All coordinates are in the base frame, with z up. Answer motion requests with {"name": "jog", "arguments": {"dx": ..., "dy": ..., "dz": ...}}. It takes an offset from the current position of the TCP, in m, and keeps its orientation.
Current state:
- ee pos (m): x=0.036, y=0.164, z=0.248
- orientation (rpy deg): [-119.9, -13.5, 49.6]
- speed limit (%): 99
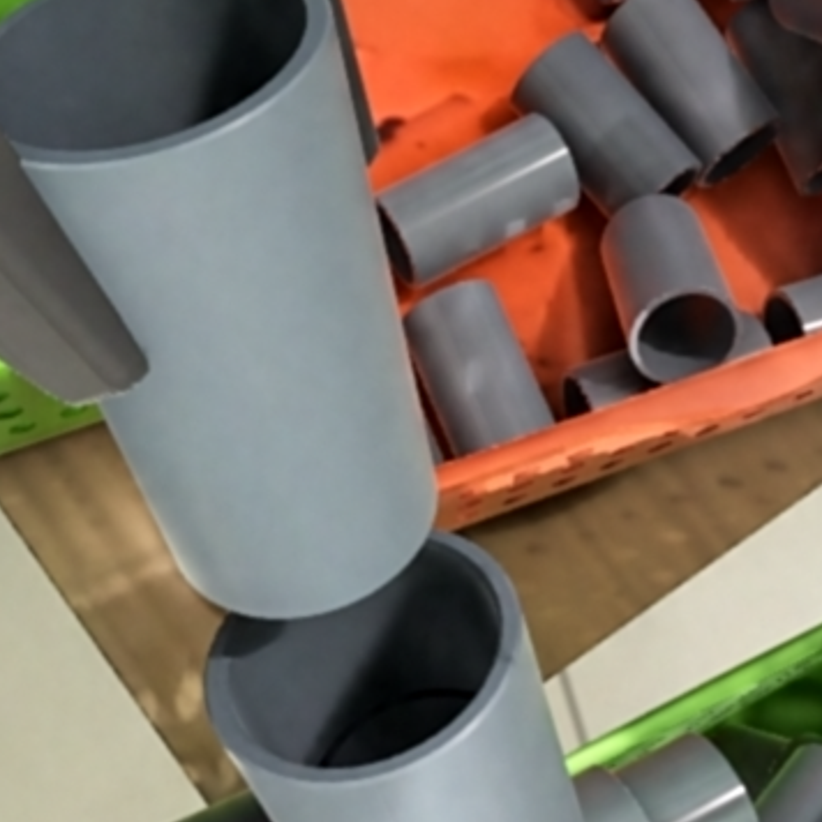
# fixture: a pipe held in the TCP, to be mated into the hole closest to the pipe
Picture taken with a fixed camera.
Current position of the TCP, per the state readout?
x=0.036, y=0.164, z=0.248
